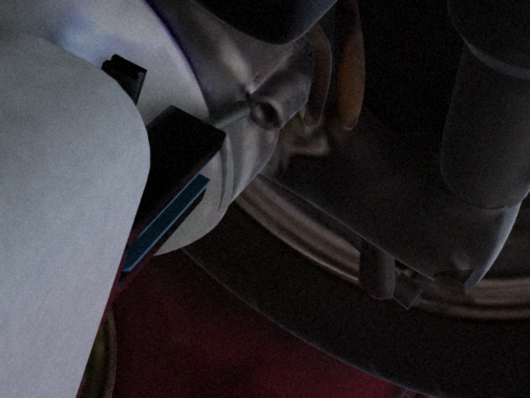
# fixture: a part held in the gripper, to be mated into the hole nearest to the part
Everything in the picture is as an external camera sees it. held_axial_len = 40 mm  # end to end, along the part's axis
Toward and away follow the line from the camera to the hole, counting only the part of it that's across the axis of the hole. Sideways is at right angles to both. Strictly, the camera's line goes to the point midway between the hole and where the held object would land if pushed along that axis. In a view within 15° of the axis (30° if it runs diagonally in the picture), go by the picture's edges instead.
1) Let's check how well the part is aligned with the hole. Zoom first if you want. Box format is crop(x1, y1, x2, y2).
crop(190, 50, 300, 160)
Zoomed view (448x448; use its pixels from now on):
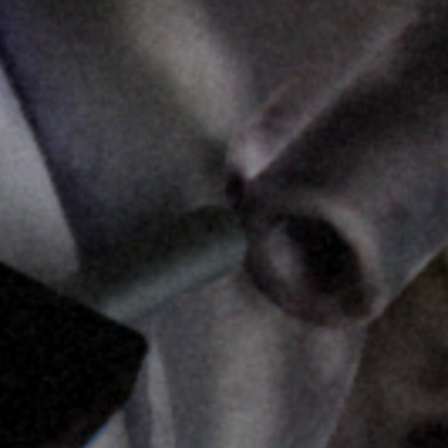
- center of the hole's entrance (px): [304, 257]
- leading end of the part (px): [221, 236]
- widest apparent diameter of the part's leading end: 75 px
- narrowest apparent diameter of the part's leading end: 56 px
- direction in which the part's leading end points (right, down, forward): [0.57, -0.37, 0.74]
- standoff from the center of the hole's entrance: 3.1 mm
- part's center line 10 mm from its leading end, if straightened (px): [151, 305]
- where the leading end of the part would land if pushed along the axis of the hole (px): [242, 215]
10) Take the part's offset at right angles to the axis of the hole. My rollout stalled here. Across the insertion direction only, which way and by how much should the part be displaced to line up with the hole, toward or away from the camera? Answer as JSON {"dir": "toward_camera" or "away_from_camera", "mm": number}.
{"dir": "toward_camera", "mm": 1.8}
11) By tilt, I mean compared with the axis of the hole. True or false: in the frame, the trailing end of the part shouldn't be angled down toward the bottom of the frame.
False
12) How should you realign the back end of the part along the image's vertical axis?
Tilt it down
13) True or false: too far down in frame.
False
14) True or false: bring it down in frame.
True
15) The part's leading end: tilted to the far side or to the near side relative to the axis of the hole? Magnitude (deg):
10.5° to the far side
